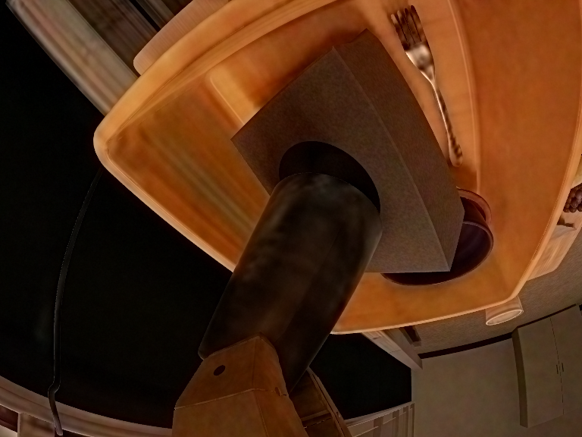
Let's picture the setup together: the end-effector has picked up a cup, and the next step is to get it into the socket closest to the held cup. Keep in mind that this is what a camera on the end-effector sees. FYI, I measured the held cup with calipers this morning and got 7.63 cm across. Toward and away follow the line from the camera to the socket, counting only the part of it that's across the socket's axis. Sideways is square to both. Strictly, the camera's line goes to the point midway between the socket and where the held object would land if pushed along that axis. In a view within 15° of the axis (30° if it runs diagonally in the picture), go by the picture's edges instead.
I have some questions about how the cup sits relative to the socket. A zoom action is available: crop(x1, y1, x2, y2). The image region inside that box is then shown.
crop(140, 107, 470, 437)
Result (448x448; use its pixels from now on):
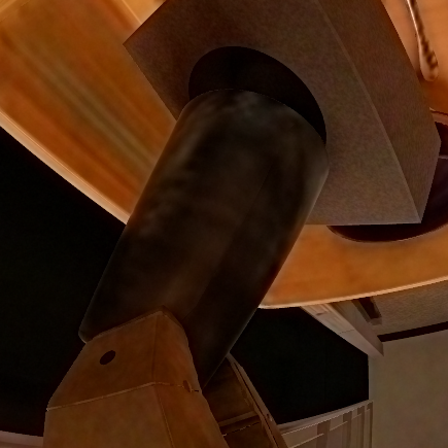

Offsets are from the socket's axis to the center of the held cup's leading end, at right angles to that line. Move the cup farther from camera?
No

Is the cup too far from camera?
Yes

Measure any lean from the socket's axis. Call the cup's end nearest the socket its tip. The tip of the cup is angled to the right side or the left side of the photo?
It is angled to the left side.
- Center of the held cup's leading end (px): (250, 152)
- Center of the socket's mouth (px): (251, 119)
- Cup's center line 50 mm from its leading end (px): (206, 241)
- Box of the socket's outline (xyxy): [188, 46, 325, 180]
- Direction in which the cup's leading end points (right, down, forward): [0.42, -0.71, 0.56]
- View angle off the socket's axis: 48.6 degrees
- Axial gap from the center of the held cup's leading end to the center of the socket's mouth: 10.4 mm
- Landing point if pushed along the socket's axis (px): (261, 139)
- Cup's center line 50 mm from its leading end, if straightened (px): (183, 226)
